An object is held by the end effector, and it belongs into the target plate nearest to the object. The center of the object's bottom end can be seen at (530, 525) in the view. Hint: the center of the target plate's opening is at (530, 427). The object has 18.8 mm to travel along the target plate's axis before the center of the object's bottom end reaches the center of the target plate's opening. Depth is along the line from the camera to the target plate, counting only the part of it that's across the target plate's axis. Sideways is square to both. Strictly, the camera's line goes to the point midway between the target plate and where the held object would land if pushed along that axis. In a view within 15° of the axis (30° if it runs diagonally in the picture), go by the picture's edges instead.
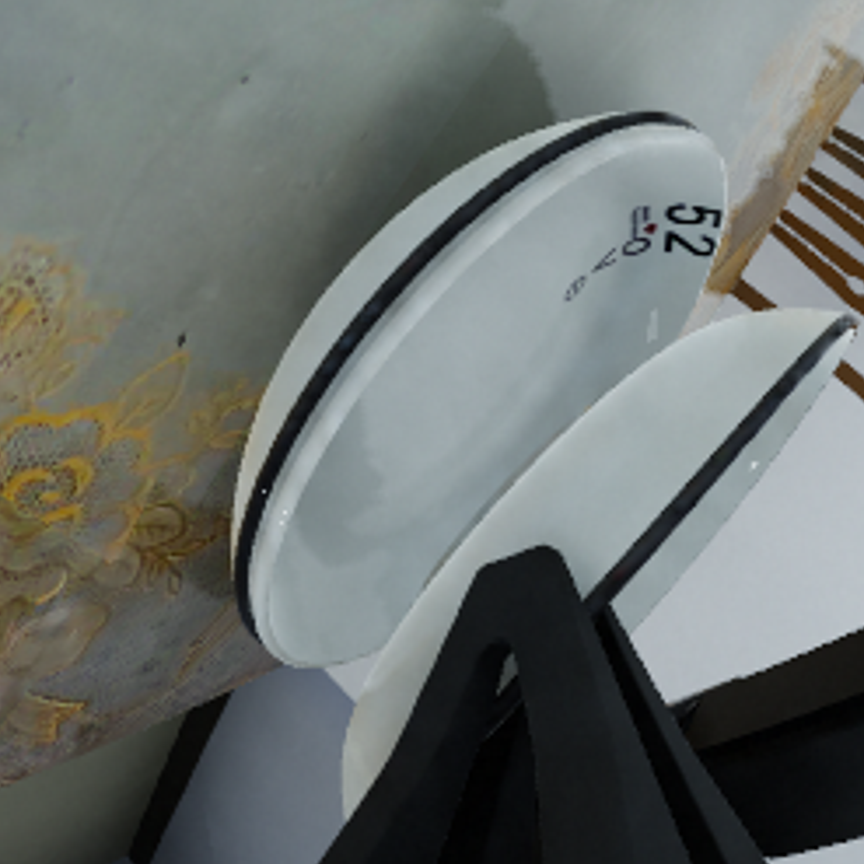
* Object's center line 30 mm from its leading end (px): (616, 601)
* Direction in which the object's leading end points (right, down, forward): [-0.72, -0.59, 0.36]
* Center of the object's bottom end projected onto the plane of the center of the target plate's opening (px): (479, 480)
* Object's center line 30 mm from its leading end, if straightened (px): (617, 600)
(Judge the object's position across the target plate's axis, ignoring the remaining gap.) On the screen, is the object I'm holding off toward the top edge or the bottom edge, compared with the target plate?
bottom
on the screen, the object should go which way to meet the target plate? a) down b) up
b
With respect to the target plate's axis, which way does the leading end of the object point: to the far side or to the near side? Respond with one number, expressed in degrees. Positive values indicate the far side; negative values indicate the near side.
0
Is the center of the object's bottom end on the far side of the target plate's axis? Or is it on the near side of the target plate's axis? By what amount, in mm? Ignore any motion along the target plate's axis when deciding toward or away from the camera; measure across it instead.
Unclear from this view: probably between 14.0 mm to the near side and 0.0 mm. I'd look again from closer, or from another side.
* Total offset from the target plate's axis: 20.3 mm
